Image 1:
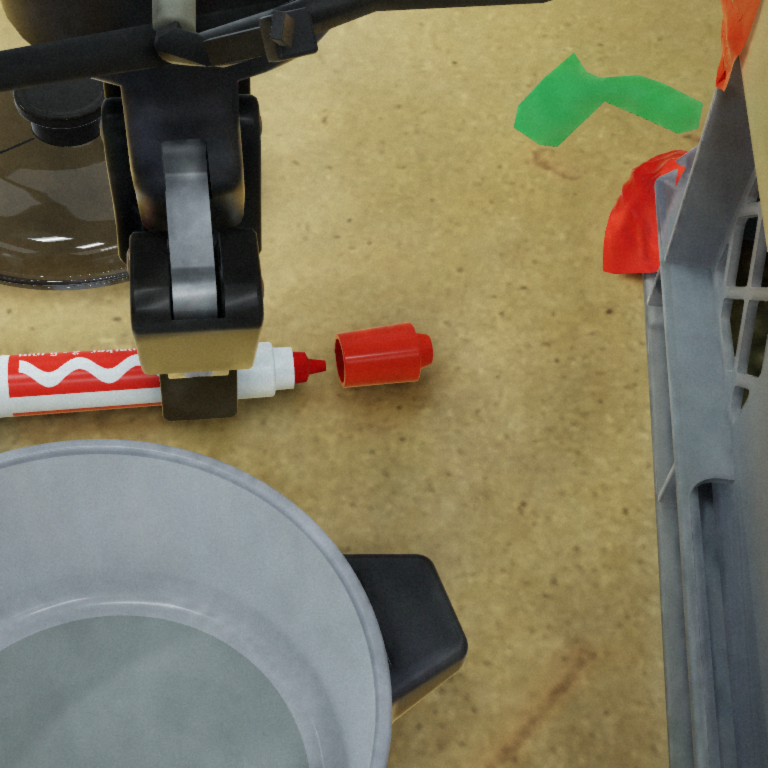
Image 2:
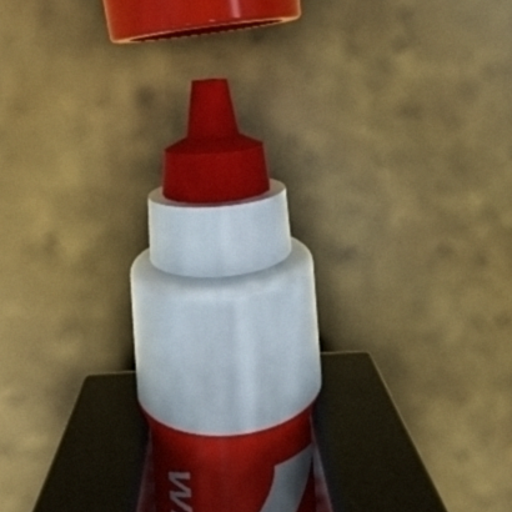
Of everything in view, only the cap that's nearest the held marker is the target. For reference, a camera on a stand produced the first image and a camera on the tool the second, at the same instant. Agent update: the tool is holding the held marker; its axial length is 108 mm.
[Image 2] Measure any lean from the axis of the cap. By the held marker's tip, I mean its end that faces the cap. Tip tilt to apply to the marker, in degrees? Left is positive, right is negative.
+4°
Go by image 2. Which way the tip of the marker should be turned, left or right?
It should be turned to the left.
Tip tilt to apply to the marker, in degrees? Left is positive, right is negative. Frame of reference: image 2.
+4°
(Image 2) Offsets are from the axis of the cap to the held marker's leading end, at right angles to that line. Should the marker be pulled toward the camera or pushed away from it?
pulled
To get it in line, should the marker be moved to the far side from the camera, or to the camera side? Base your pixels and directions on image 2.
To the camera side, 1.7 mm.
